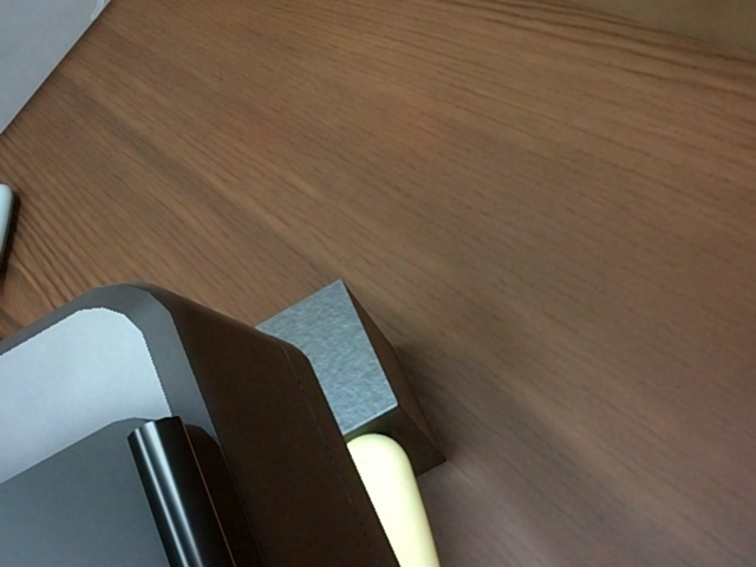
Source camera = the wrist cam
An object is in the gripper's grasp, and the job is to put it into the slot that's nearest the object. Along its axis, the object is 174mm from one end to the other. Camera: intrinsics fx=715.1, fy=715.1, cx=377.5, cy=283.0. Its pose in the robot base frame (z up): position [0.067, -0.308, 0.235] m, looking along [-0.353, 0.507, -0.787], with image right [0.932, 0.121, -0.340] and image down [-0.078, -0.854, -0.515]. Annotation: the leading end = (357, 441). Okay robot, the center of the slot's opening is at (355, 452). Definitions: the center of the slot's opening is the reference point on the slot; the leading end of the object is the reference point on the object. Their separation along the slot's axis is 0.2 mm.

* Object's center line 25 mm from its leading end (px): (383, 521)
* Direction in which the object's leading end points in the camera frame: [-0.28, -0.62, 0.73]
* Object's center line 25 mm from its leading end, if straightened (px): (391, 525)
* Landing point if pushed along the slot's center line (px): (357, 440)
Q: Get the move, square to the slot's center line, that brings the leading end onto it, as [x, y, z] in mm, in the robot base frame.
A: [-2.6, -1.5, -5.8]
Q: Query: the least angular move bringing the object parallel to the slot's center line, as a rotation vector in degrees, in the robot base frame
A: [8, 5, 1]
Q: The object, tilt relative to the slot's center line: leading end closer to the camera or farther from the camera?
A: Farther
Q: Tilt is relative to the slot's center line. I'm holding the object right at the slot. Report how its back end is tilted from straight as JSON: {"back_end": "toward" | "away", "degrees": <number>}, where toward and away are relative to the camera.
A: {"back_end": "toward", "degrees": 9}
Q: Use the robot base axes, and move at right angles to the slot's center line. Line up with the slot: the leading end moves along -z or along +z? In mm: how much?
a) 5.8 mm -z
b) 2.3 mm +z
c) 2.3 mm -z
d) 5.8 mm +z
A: a
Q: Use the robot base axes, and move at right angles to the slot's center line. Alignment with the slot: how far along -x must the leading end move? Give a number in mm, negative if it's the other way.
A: 2.6
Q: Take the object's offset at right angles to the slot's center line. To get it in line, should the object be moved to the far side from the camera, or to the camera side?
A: To the far side from the camera, 6.3 mm.
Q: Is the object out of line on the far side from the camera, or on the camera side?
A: On the camera side, 6.3 mm.
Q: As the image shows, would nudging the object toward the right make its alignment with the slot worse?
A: Yes
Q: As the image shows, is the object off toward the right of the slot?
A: Yes
